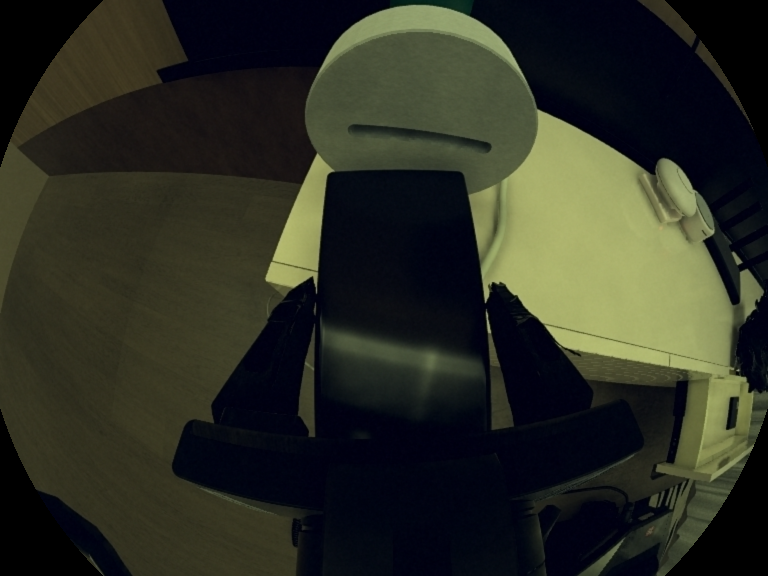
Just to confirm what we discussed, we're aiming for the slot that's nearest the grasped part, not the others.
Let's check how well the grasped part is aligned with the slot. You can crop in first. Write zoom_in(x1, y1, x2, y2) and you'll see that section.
zoom_in(230, 90, 680, 540)
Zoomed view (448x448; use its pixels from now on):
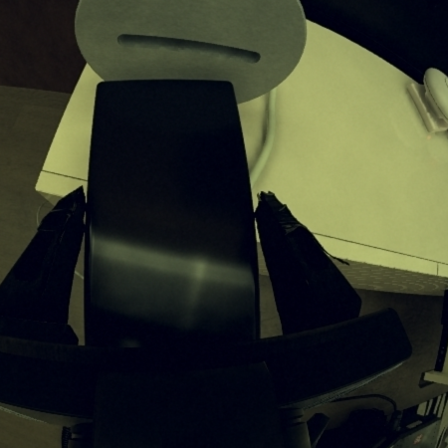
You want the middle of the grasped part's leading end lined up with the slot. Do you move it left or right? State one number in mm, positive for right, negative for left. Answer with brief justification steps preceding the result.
Leading end at (165, 80), slot at (190, 46)
Gap along the axis ≈ 11.6 mm
Pushed straight in, it lands at (166, 66)
Its miss has a component of 23.1 px left
Scale that way ≈ 1.83 px/mm
Offset = 23.1 / 1.83 = 12.6 mm
So: 12.6
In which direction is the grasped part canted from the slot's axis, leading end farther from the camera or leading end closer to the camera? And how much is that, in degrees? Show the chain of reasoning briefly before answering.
If it were straight, the grasped part would be seen about 50° from end-on
It's seen about 49° from end-on
Its rear end leans 50 - 49 = 1° closer to the camera, so its leading end points farther from the camera
So: Farther, 1 degree
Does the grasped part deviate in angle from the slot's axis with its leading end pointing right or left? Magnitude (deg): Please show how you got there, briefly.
Leading end at (165, 80)
50 mm back along its center line: (169, 162)
If it were straight, that would be at (158, 163)
The difference has a component of 10.7 px right
At about 2.13 px/mm, that's 10.7 / 2.13 = 5.0 mm
Its rear end leans asin(5.0 / 50) = 6° that way, so its leading end points left
So: Left, 6 degrees
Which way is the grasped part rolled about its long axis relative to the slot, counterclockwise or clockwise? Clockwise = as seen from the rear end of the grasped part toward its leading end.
Counterclockwise
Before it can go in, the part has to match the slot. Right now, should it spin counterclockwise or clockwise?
clockwise
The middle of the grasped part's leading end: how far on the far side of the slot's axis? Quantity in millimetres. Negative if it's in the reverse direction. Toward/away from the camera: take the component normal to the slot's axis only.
16.8
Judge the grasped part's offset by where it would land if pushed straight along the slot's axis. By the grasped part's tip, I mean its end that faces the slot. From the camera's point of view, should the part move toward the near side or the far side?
Toward the near side.
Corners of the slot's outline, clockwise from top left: (116, 33), (262, 53), (257, 64), (117, 46)
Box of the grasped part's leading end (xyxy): [98, 79, 231, 86]
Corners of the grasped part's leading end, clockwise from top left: (98, 79), (231, 79), (229, 86), (99, 86)
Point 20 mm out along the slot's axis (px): (190, 73)
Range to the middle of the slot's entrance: 15.2 cm
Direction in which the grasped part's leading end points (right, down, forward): [-0.02, -0.96, 0.29]
